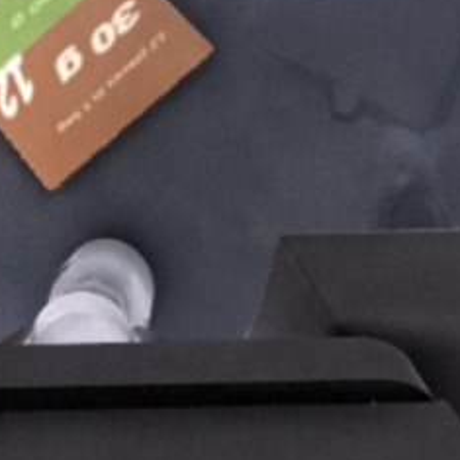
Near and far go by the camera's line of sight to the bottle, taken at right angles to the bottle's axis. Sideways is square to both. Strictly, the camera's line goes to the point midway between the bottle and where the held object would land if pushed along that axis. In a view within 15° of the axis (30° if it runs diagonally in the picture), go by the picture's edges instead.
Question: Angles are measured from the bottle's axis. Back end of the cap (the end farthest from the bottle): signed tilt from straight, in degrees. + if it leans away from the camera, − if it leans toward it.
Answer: 6.1°
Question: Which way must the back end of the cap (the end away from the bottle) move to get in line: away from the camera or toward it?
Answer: Toward it
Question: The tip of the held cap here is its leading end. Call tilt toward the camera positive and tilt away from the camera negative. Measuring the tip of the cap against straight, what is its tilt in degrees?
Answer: +6.1°
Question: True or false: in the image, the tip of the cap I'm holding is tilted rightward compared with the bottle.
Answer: False
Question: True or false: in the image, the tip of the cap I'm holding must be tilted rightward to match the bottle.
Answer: True
